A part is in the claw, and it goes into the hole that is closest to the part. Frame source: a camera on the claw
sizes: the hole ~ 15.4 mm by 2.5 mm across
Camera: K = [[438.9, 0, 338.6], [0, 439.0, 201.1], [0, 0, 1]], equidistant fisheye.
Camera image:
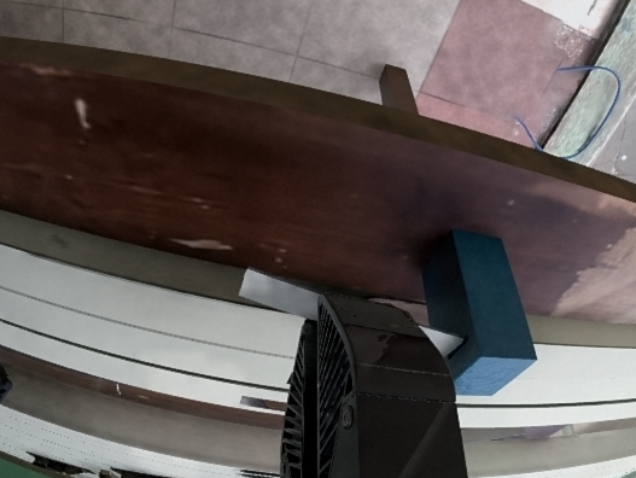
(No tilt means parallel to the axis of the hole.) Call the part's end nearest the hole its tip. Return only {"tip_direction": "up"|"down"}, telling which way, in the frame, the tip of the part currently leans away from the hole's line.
{"tip_direction": "down"}
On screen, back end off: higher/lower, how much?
Higher, 9°
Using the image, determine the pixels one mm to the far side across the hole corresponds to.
1.3
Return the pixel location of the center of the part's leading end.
(454, 348)
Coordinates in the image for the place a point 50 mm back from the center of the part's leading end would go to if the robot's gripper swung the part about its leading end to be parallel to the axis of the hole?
(313, 331)
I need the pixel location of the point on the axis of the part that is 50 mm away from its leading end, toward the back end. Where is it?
(319, 307)
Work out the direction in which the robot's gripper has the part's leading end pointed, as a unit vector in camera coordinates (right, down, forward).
[0.92, 0.35, 0.16]
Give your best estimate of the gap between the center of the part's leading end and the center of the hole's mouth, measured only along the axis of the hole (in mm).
2 mm
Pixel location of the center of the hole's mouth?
(458, 347)
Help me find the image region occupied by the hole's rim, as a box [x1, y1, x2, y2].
[447, 333, 469, 360]
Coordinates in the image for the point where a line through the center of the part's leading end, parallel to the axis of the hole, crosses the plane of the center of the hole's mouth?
(460, 348)
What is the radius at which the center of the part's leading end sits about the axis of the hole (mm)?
2 mm
